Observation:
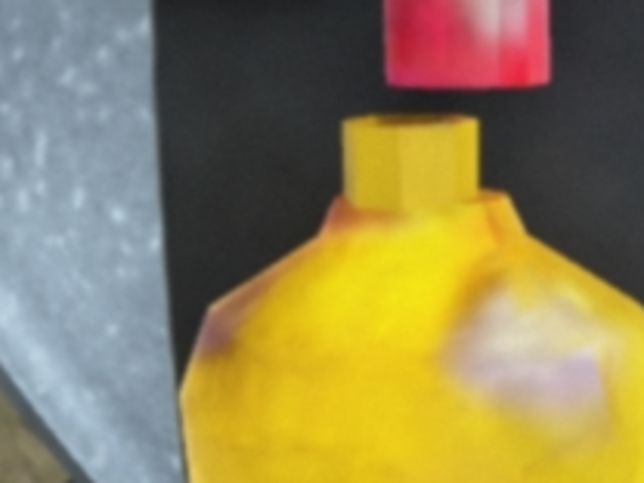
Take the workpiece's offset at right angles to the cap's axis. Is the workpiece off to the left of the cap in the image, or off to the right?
It's off to the left.

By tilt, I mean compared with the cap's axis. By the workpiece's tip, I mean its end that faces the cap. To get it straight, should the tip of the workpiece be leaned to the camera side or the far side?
Lean it 2° to the camera side.

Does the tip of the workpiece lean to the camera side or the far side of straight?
It leans to the far side, by 2°.

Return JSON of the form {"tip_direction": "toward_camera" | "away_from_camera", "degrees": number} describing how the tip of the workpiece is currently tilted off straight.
{"tip_direction": "away_from_camera", "degrees": 2}
